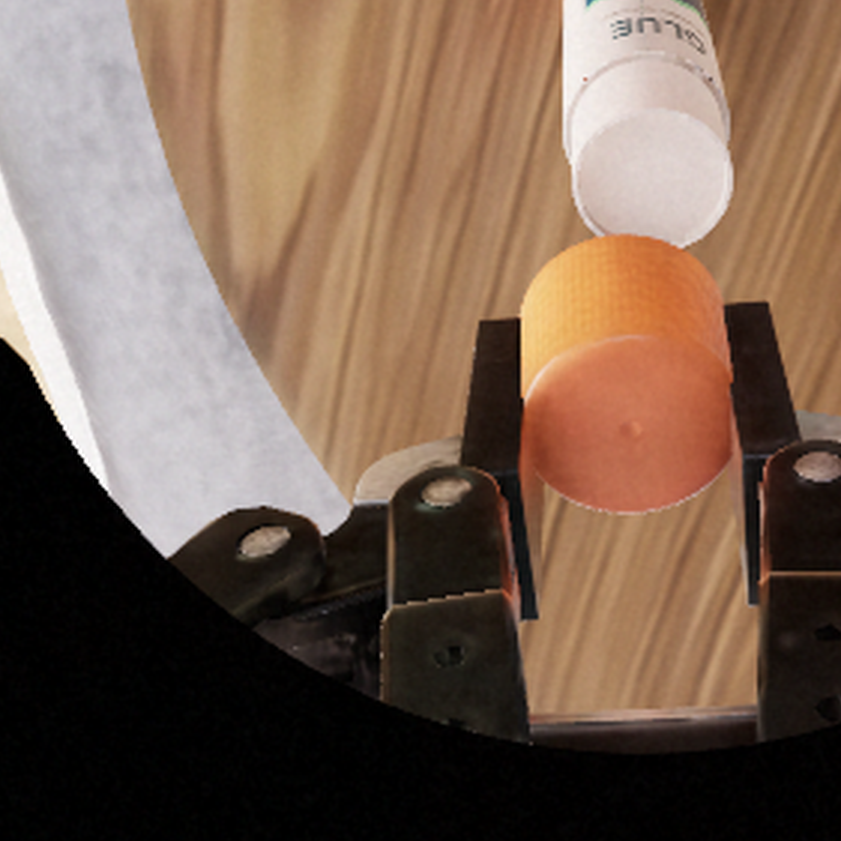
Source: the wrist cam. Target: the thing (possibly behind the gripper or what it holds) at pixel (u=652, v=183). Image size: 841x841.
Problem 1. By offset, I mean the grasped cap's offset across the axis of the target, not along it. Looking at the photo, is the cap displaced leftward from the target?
Yes
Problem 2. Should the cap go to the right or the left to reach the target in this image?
The right
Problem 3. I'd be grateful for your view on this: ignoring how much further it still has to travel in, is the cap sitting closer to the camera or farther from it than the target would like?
farther
